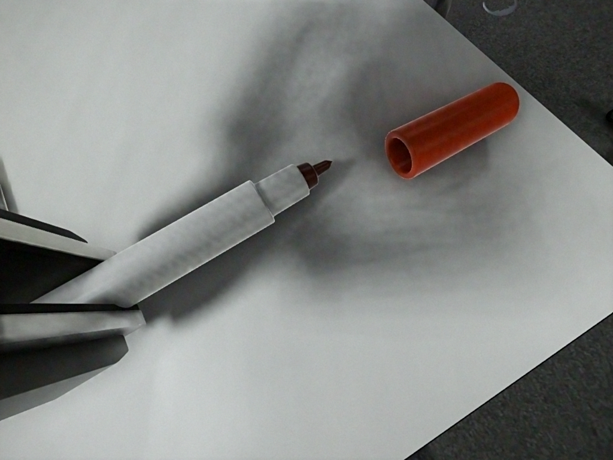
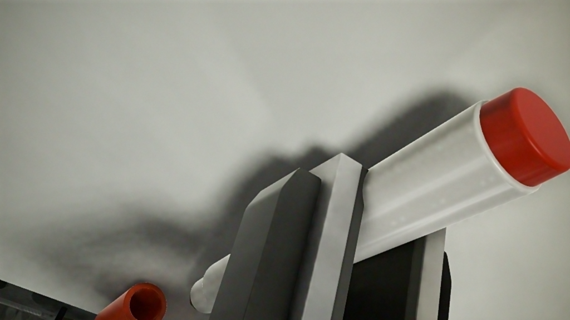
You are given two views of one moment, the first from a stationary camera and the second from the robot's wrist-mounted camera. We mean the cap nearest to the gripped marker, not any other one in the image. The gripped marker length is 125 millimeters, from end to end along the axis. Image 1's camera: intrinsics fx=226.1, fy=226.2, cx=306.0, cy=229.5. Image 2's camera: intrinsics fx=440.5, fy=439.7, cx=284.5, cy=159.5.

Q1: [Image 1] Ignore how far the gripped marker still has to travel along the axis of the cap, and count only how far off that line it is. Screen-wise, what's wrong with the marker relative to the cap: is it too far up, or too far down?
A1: It's too far up on the screen.

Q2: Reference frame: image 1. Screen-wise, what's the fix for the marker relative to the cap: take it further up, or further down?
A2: Take it further down on the screen.

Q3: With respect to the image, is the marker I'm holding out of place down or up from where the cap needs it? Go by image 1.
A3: up

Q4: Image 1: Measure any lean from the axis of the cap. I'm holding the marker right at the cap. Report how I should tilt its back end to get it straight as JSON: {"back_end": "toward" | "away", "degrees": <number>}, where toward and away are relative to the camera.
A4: {"back_end": "away", "degrees": 6}

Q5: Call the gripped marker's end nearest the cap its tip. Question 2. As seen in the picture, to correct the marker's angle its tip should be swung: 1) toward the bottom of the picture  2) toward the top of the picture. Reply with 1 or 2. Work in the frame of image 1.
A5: 1

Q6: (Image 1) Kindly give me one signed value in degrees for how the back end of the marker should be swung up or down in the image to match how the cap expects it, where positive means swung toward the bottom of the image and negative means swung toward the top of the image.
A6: -3°

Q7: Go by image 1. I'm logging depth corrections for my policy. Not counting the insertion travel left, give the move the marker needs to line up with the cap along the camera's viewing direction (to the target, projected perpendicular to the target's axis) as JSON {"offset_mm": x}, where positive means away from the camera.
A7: {"offset_mm": -2.5}
